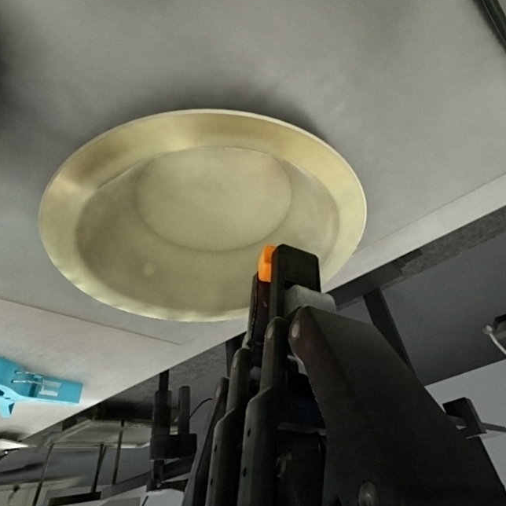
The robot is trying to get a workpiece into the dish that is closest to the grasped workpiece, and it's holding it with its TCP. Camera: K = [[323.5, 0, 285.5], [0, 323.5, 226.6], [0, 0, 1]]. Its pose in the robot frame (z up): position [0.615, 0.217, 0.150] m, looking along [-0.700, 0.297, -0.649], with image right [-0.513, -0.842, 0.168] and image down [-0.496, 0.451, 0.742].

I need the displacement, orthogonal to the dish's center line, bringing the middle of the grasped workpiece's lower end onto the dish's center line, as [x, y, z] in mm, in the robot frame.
[9.6, 29.4, 0.0]
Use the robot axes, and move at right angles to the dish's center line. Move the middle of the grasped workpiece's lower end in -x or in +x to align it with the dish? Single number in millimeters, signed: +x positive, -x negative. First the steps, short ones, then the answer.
Move right ≈ -30.0 mm, along [-0.53, -0.85, 0.00]
Move away from the camera ≈ 7.4 mm, along [-0.85, 0.53, 0.00]
x: -30.0 × -0.53 + 7.4 × -0.85 = 9.6 mm
=> 9.6
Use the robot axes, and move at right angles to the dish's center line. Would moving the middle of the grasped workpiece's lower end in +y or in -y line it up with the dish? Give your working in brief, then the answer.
Move right ≈ -30.0 mm, along [-0.53, -0.85, 0.00]
Move away from the camera ≈ 7.4 mm, along [-0.85, 0.53, 0.00]
y: -30.0 × -0.85 + 7.4 × 0.53 = 29.4 mm
=> +y
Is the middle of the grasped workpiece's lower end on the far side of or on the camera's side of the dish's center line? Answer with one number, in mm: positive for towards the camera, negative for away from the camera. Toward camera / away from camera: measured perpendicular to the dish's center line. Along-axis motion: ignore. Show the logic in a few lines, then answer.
Leading end at (280, 255), dish at (220, 251)
Gap along the axis ≈ 12.7 mm
Pushed straight in, it lands at (277, 235)
Its miss has a component of 8.9 px towards the camera
Scale that way ≈ 1.2 px/mm
Offset = 8.9 / 1.2 = 7.4 mm
=> 7.4
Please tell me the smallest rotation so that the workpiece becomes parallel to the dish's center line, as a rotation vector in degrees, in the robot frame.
[3, 0, 0]
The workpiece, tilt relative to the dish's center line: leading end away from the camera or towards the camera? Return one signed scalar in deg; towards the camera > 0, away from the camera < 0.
1
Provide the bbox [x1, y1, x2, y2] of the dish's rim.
[79, 147, 340, 311]
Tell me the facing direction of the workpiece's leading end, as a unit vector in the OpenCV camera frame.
[-0.13, -0.76, 0.63]
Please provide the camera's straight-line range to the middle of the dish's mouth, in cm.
17.4 cm
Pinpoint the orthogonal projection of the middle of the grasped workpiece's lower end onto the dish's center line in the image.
(221, 271)
